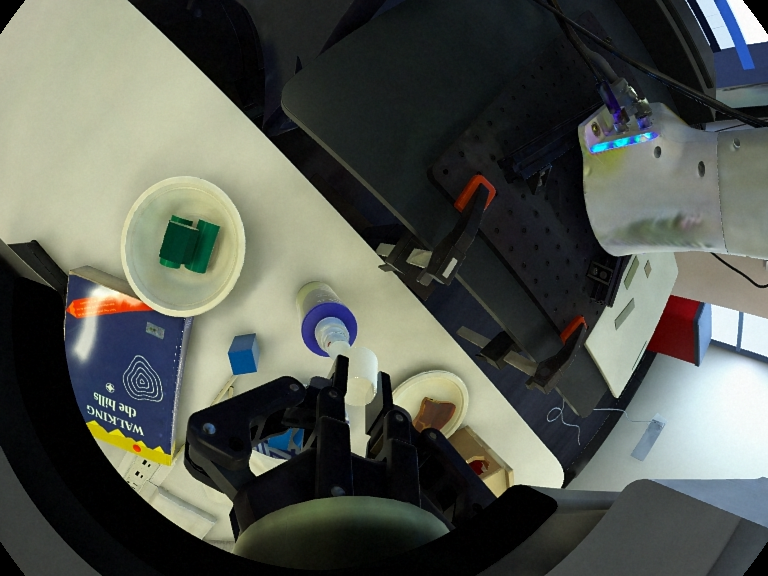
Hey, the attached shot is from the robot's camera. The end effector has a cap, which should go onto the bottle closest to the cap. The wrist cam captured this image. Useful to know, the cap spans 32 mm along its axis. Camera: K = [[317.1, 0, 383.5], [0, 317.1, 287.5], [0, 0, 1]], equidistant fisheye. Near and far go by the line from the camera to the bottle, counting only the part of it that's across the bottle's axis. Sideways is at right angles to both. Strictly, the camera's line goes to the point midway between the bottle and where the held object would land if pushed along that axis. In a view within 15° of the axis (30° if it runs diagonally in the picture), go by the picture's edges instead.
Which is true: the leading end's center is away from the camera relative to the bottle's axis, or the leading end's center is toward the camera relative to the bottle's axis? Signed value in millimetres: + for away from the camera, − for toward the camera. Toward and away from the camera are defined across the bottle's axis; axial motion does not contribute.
-0.6
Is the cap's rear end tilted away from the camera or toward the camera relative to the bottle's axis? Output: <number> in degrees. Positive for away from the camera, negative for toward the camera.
2
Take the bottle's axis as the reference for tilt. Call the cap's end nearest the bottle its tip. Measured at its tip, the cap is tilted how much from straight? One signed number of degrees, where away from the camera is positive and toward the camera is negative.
-2°
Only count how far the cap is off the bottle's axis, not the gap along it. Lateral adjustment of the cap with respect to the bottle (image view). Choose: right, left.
Left
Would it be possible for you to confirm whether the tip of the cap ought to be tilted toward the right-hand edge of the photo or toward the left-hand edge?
It ought to be tilted toward the left-hand edge.
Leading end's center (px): [358, 362]
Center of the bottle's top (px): [339, 351]
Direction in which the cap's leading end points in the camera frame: [-0.05, -0.32, 0.95]
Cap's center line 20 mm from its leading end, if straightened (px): [366, 375]
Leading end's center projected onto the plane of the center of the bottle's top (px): [348, 345]
